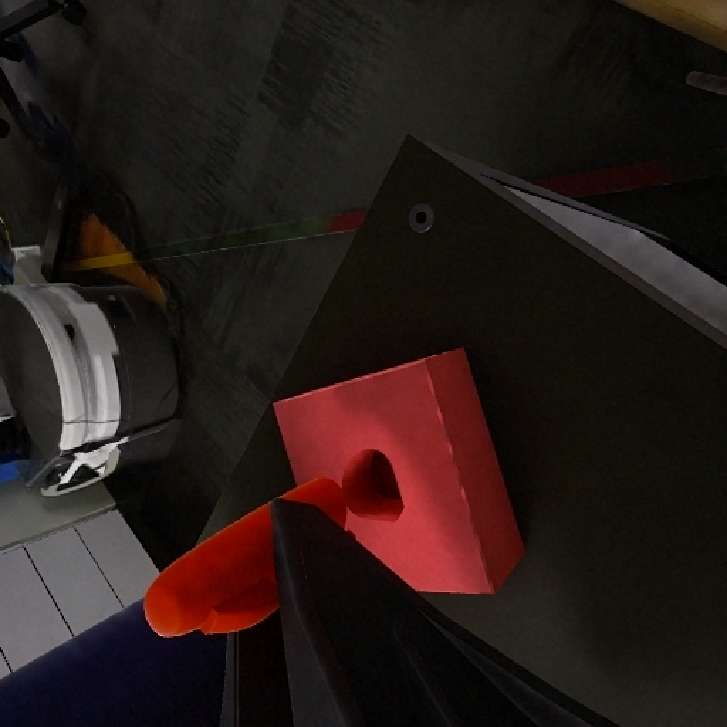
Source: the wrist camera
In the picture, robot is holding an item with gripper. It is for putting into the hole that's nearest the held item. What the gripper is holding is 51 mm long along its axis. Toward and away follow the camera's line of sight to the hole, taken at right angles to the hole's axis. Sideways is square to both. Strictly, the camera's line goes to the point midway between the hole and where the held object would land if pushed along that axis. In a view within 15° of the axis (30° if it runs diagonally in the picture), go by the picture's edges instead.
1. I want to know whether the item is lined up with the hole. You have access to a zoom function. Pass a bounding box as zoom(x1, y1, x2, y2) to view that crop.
zoom(110, 307, 530, 727)
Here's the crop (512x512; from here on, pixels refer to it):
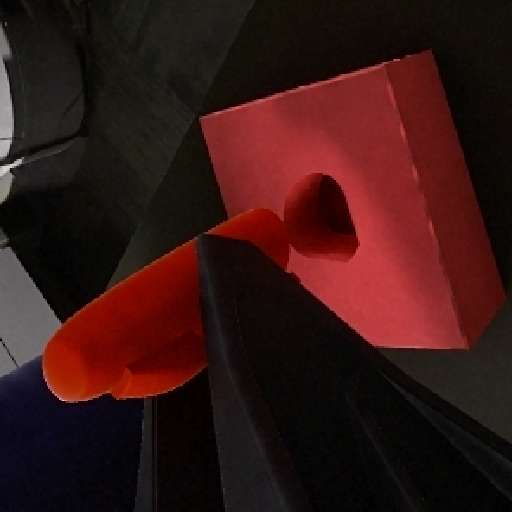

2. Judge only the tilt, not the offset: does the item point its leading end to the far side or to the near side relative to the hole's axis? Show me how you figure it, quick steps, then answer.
If it were straight, the item would be seen about 48° from end-on
It's seen about 43° from end-on
Its tail end leans 48 - 43 = 5° to the near side, so its leading end points to the far side
Answer: Far side

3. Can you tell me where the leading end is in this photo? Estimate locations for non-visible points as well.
[260, 255]

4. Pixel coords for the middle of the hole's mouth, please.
[317, 219]

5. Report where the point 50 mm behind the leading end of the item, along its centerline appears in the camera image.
[67, 373]

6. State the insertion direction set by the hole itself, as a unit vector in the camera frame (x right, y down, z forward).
[0.58, -0.16, 0.80]

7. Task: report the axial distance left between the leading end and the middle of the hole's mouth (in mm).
22.5 mm

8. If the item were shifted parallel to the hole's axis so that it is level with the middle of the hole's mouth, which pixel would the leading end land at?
[317, 219]
